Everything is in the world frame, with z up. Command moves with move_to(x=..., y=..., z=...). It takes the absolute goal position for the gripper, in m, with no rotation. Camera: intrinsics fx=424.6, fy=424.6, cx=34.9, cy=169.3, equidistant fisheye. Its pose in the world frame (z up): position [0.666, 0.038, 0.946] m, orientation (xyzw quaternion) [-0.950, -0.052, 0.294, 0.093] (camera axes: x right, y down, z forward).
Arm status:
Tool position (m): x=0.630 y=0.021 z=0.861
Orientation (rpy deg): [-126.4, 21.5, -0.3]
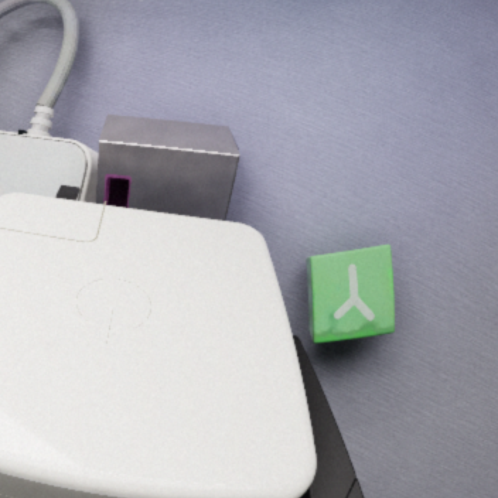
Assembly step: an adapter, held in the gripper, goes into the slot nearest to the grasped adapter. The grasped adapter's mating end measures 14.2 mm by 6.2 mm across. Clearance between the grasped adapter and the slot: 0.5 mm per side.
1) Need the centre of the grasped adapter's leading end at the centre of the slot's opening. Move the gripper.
move_to(x=0.642, y=0.025, z=0.851)
